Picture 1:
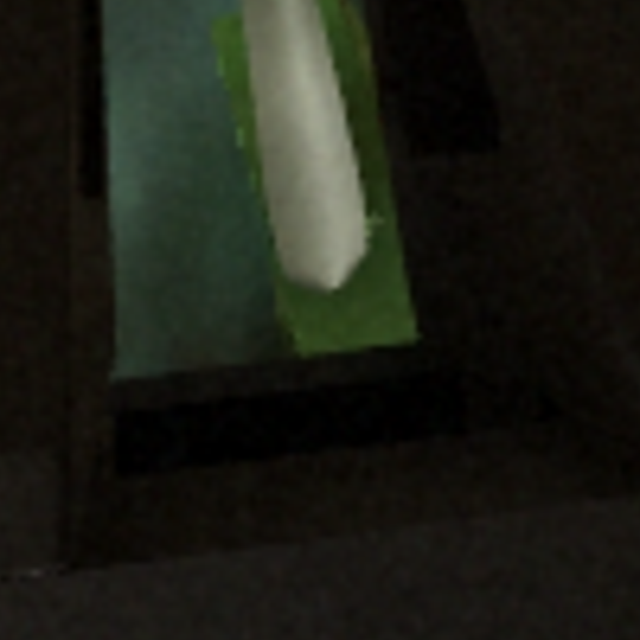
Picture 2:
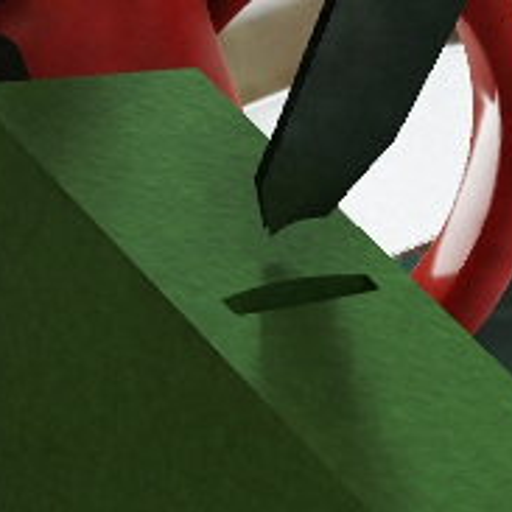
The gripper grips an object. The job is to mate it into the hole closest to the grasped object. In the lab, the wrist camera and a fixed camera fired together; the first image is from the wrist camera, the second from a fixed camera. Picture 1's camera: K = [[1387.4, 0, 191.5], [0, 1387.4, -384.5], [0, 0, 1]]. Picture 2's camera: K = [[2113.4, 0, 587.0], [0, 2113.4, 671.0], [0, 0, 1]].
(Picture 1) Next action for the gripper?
Tilt the object's tail end 6° left and 18° down in the image, pivoting on its leading end. Move the object 1.9 mm right and 7.5 mm up in the image. Then slide it straight in.
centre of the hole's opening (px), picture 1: (341, 237)
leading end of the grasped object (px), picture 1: (330, 285)
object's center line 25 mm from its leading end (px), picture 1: (317, 216)
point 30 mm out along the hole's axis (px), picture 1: (305, 213)
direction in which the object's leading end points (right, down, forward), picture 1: [0.15, 0.74, 0.65]
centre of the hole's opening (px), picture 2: (300, 291)
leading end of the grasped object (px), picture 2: (293, 220)
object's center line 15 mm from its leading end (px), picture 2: (348, 107)
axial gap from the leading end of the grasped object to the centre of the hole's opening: 1.8 mm
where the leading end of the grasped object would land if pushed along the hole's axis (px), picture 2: (287, 237)
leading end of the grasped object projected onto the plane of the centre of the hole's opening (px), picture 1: (332, 285)

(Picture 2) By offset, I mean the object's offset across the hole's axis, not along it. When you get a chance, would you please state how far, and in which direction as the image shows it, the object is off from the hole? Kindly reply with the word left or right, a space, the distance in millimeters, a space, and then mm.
left 2.5 mm

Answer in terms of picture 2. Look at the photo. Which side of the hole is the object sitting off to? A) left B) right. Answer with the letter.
A
